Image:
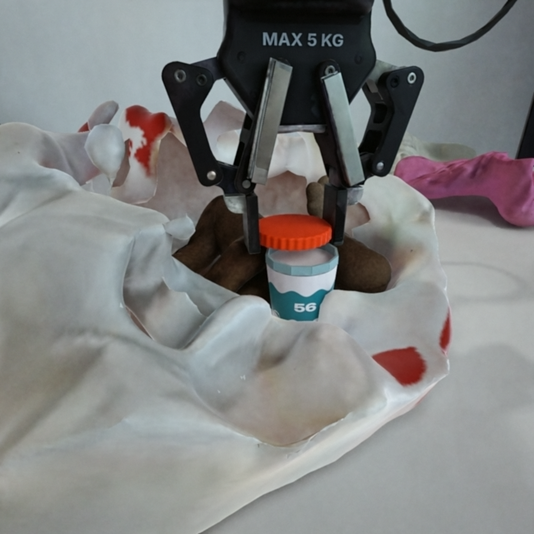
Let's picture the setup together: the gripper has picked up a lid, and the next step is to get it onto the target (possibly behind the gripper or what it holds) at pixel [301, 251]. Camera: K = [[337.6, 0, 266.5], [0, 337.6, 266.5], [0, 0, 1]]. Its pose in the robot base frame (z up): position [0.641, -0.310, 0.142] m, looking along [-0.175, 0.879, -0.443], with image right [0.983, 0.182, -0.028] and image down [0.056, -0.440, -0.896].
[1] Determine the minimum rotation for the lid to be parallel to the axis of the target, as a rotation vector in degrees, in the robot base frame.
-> [1, 0, 0]

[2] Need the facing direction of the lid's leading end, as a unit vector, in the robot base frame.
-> [-0.01, -0.01, -1.00]

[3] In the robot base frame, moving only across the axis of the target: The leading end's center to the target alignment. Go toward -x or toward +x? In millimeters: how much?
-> +x, 8.1 mm

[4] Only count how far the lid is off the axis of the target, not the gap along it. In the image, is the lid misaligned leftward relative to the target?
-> Yes

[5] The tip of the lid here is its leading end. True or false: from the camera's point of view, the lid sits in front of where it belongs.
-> False

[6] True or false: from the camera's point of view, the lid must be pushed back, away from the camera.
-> False
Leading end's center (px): [291, 236]
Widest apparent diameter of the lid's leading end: 78 px
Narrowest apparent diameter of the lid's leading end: 27 px
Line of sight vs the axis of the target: 66 degrees
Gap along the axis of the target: 4.2 mm
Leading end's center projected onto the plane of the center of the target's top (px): [291, 241]
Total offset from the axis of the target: 16.5 mm
